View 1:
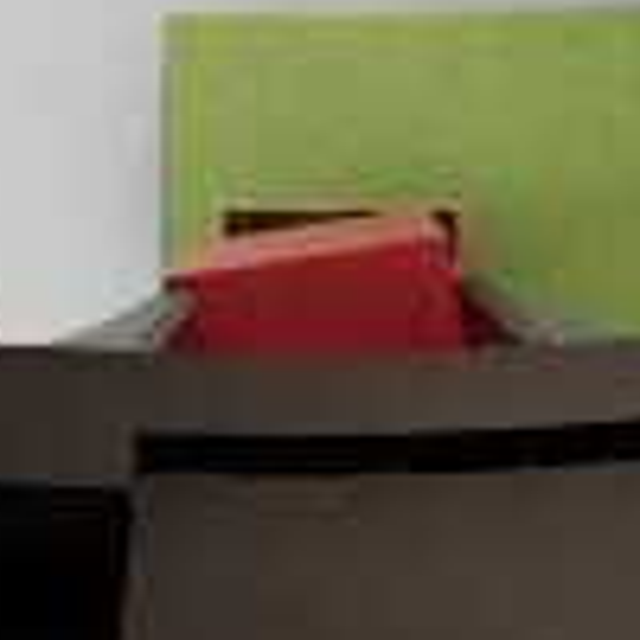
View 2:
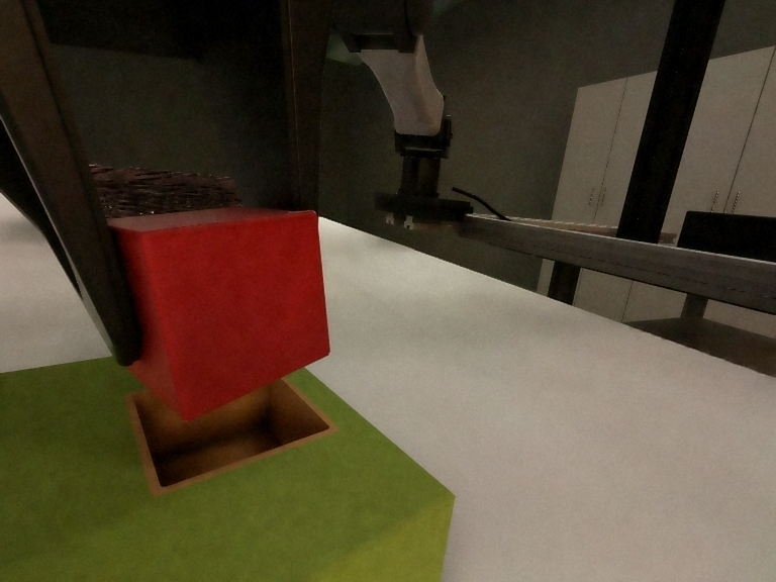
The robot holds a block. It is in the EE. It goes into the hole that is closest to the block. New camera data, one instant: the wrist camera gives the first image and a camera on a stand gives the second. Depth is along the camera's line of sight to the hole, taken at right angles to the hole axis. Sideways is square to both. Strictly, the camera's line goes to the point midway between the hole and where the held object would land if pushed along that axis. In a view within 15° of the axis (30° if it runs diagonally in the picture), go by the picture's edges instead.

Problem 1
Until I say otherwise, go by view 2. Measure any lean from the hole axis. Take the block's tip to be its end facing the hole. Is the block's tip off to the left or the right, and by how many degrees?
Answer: The right, 9°

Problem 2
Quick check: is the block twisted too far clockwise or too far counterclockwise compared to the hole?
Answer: counterclockwise
